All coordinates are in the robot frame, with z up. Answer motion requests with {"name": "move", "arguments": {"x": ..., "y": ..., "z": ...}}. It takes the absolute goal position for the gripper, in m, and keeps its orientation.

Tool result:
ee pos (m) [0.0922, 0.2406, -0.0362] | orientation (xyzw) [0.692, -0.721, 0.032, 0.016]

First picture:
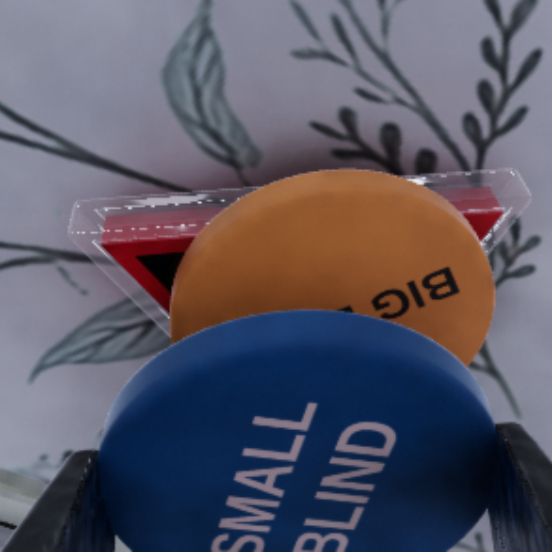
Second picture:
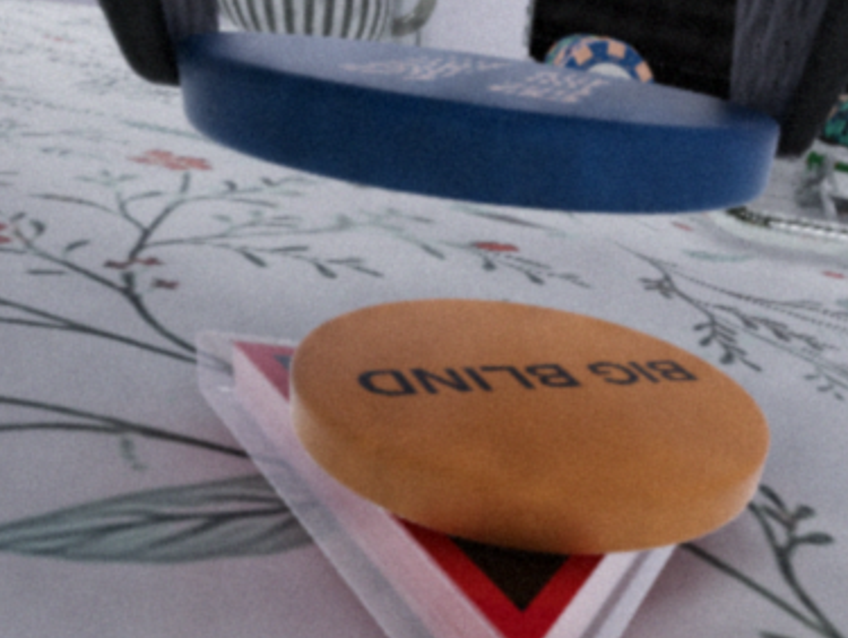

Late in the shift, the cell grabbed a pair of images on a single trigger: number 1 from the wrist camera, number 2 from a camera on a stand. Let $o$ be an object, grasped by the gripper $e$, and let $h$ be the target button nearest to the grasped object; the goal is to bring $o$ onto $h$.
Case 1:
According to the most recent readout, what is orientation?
[0.692, -0.721, 0.032, 0.016]
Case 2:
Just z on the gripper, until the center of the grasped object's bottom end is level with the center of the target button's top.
{"name": "move", "arguments": {"x": 0.0922, "y": 0.2406, "z": -0.0573}}
